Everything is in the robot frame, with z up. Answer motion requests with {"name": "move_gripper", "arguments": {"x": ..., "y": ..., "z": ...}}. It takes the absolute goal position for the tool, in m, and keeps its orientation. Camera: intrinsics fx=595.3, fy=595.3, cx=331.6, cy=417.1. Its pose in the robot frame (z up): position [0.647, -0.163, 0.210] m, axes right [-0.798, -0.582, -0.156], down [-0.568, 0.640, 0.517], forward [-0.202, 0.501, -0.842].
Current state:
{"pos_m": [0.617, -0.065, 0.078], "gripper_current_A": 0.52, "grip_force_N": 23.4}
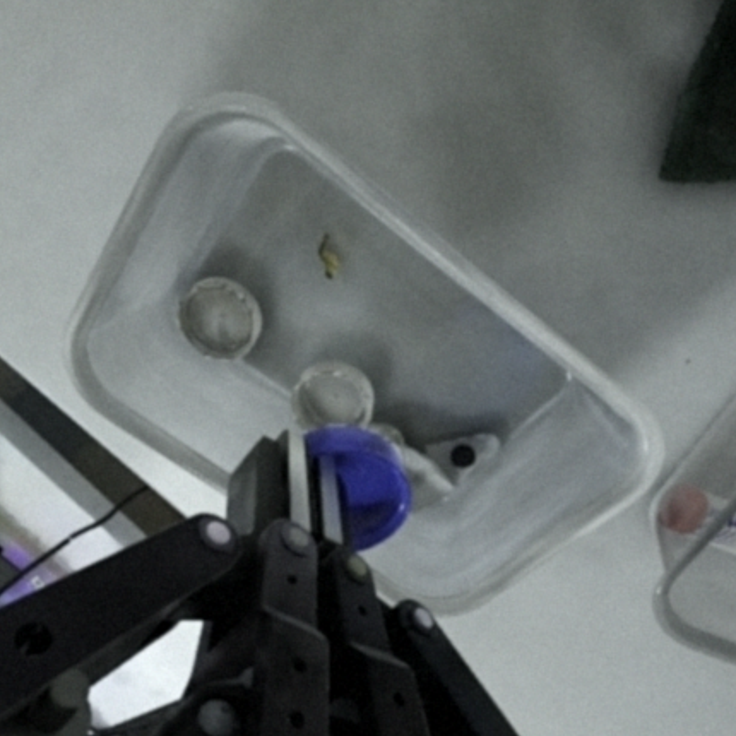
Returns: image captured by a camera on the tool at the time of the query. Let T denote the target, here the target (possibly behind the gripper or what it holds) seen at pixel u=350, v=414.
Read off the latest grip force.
23.4 N
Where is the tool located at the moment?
[0.617, -0.065, 0.078]
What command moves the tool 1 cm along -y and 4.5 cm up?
{"name": "move_gripper", "arguments": {"x": 0.617, "y": -0.075, "z": 0.123}}
